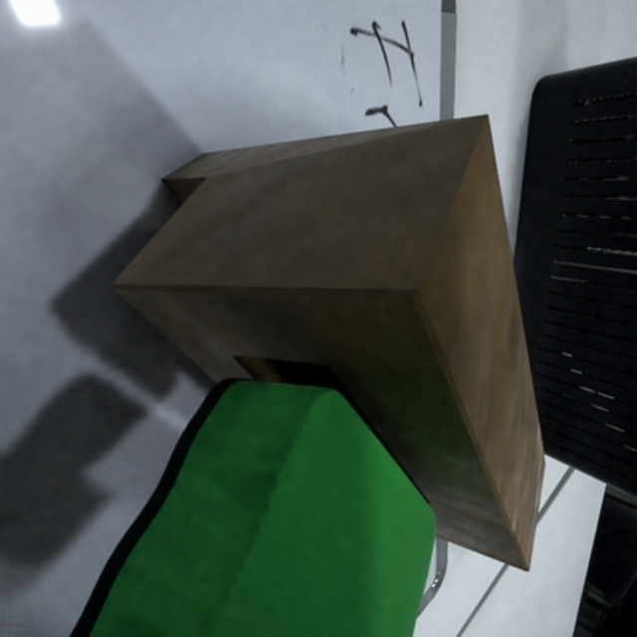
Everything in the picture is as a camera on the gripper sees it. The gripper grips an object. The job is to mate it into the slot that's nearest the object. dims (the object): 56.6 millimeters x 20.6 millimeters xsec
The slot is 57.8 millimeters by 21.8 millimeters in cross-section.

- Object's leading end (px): (348, 450)
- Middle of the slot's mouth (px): (343, 438)
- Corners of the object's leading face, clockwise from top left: (226, 365), (337, 380), (439, 514), (354, 487)
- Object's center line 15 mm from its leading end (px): (315, 537)
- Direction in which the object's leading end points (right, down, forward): [0.39, -0.77, 0.50]
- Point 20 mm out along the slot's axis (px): (300, 542)
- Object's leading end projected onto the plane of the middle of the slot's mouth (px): (355, 431)
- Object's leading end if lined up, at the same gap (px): (336, 455)
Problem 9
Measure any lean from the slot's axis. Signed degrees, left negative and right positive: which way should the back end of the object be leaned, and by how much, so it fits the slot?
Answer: -2°
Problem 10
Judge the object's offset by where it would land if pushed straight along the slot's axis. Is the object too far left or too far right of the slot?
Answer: right
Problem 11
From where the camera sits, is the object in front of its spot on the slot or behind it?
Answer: in front
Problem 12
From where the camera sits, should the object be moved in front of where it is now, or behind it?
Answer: behind
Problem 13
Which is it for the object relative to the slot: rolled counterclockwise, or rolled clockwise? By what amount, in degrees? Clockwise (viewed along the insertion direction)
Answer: 1° counterclockwise
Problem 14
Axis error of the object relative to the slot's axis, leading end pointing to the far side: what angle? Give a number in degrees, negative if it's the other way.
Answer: 1
